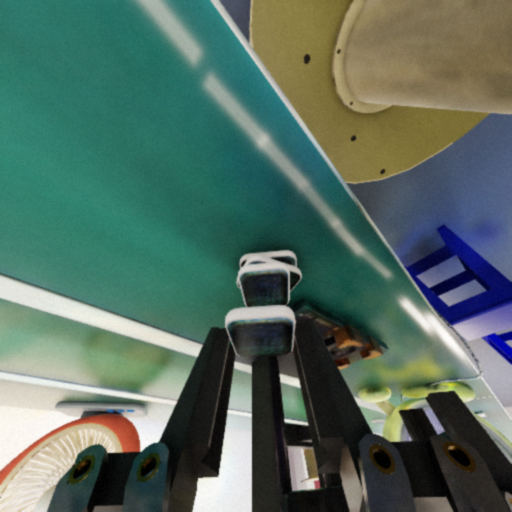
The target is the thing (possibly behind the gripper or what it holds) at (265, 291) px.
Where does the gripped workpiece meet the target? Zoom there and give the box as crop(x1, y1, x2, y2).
crop(160, 220, 320, 380)
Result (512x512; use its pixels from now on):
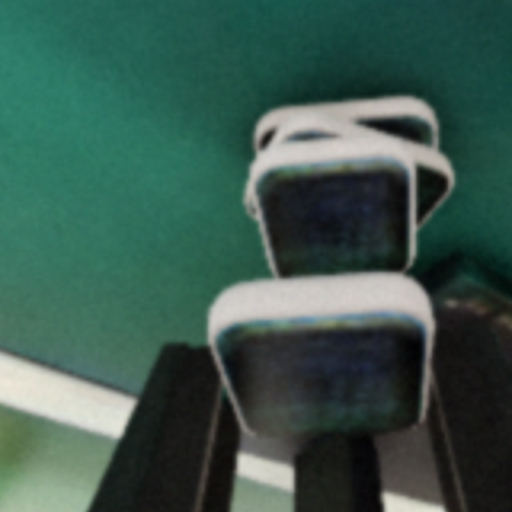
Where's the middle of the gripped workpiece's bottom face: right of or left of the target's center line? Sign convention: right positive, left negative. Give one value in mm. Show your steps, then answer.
Leading end at [324, 331], target at [338, 228]
Gap along the axis ≈ 30.6 mm
Pushed straight on, it lands at [318, 209]
Its miss has a component of 18.6 px left
Scale that way ≈ 4.24 px/mm
Offset = 18.6 / 4.24 = 4.4 mm
Final answer: -4.4
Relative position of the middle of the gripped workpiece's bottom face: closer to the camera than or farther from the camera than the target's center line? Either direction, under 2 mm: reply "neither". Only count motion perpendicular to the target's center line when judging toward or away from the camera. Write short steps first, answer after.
Leading end at [324, 331], target at [338, 228]
Gap along the axis ≈ 30.6 mm
Pushed straight on, it lands at [318, 209]
Its miss has a component of 20.8 px closer to the camera
Scale that way ≈ 2.72 px/mm
Offset = 20.8 / 2.72 = 7.6 mm
Final answer: Closer
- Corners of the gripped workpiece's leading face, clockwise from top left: [227, 275], [405, 262], [403, 377], [261, 386]
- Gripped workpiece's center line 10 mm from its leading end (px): [327, 382]
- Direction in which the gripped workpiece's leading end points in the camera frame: [-0.02, -0.65, 0.76]
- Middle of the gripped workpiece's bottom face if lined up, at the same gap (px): [348, 350]
